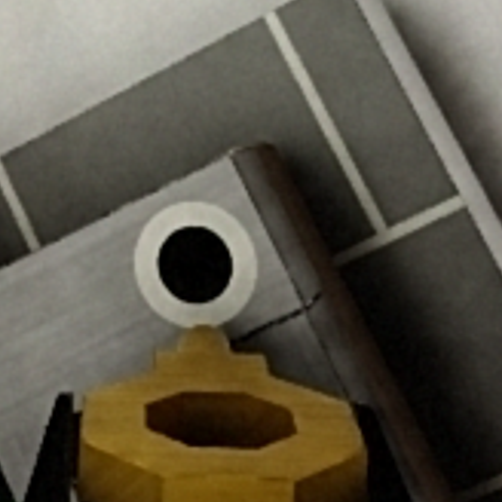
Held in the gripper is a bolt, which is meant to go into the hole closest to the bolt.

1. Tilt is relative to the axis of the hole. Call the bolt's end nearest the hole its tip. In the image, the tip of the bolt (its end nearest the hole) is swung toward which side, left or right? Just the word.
left

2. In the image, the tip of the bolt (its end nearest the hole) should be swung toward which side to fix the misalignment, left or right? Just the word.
right

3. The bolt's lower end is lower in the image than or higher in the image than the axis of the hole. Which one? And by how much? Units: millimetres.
8.0 mm lower

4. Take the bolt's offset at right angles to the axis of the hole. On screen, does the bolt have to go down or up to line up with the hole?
Up

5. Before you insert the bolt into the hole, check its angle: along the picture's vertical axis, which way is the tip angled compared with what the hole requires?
Up

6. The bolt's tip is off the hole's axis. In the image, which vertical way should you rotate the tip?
Down

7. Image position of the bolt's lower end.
[201, 339]

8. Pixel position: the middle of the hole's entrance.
[194, 265]

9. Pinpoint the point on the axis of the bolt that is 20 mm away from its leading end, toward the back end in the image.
[211, 401]

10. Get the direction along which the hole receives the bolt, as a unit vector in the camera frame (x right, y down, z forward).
[0.29, 0.06, 0.96]

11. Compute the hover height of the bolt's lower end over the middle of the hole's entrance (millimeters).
3.4

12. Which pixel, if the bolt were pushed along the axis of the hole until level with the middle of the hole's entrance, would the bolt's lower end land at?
[208, 333]
